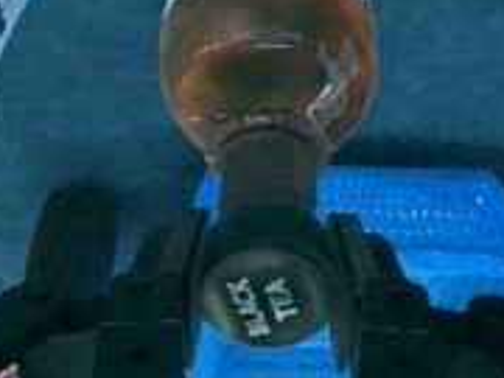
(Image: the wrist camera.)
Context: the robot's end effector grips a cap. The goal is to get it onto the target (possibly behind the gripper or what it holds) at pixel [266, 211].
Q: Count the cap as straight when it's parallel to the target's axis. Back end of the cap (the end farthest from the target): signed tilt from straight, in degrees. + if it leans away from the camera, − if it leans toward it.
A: -21°

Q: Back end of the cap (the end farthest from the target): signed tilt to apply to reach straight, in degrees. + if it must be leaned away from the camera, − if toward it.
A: 21°
